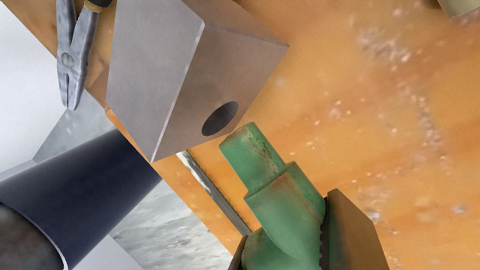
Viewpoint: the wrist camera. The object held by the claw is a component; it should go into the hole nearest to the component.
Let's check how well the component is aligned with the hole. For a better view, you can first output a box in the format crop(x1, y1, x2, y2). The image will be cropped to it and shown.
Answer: crop(160, 0, 430, 270)
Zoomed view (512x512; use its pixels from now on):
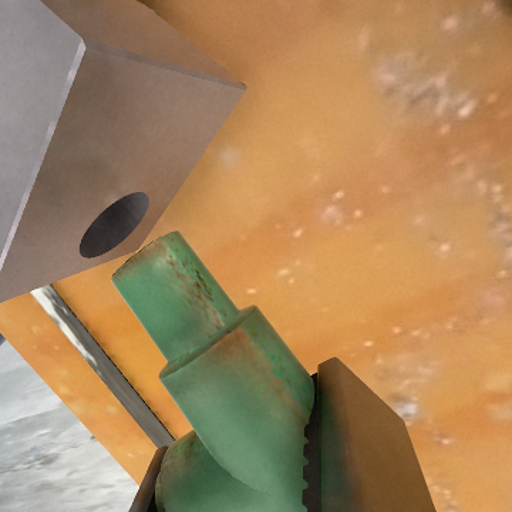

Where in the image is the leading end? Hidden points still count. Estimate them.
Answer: (144, 255)

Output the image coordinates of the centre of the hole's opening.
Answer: (115, 226)

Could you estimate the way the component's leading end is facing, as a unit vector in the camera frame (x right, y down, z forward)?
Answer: [-0.59, -0.79, 0.16]

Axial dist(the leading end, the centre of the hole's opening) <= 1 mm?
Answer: No

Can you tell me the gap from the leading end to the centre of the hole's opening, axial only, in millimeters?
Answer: 13.2 mm

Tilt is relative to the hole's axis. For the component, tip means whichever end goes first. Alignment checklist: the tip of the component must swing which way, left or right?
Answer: left

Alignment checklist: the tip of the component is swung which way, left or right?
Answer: right

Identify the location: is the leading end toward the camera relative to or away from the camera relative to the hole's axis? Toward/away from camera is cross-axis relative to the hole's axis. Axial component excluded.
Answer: Toward

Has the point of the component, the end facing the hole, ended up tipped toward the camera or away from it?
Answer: Toward the camera

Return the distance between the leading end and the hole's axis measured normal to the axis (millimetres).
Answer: 6.6 mm
